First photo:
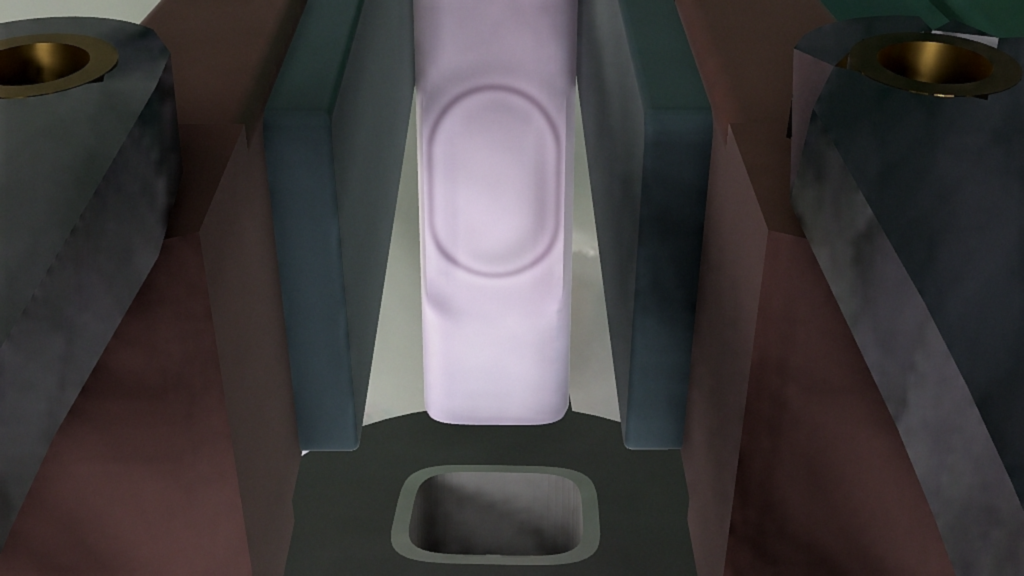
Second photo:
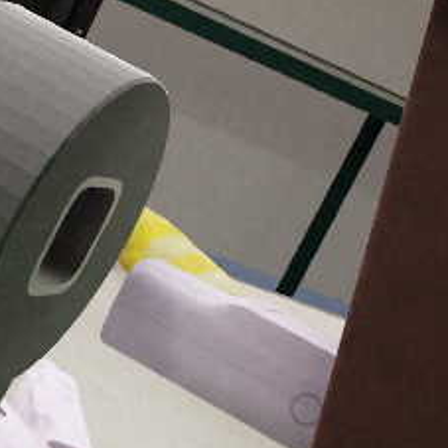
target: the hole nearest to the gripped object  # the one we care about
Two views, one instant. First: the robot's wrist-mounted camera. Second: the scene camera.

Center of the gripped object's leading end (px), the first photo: [497, 399]
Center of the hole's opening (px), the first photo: [497, 511]
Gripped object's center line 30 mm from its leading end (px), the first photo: [496, 102]
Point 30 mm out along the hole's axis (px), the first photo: [496, 223]
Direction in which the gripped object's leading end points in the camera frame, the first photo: [0.00, 0.92, 0.38]
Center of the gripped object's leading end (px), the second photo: [127, 297]
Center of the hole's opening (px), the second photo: [76, 236]
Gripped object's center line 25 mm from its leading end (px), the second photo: [288, 387]
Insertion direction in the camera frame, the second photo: [-0.81, -0.46, 0.37]
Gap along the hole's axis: 11 mm
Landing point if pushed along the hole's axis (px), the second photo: [64, 259]
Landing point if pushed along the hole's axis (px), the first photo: [497, 492]

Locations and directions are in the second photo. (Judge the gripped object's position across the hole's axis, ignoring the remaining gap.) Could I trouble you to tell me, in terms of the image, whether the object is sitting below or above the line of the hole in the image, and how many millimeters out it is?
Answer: Below, 4 mm

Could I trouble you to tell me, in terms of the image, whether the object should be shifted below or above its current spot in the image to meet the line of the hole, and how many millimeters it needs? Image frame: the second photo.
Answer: Above, 4 mm

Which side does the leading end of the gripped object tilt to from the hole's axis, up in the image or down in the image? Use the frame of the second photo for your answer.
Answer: Down

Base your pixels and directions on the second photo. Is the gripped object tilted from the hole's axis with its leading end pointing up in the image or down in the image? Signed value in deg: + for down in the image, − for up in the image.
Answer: 2
